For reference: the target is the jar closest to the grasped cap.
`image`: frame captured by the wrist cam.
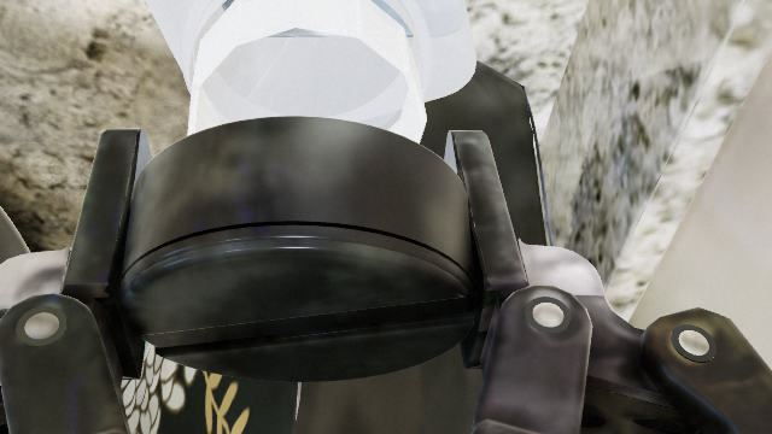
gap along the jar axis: 32.4 mm
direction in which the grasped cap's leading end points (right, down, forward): [-0.03, -0.87, 0.49]
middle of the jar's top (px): [307, 127]
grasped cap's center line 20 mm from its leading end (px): [300, 326]
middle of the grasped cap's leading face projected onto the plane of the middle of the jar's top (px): [305, 96]

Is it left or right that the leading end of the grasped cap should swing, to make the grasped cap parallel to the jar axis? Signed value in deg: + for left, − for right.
+1

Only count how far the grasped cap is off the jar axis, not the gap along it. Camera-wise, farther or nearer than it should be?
Nearer

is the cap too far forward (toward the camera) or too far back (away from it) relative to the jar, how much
too far forward, 7.3 mm
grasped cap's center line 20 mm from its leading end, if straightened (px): [303, 304]
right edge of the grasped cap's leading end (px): [465, 214]
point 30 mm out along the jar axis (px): [307, 233]
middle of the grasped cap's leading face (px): [303, 210]

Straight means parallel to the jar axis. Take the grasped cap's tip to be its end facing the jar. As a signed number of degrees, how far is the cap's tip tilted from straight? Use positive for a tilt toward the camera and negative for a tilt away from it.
+18°
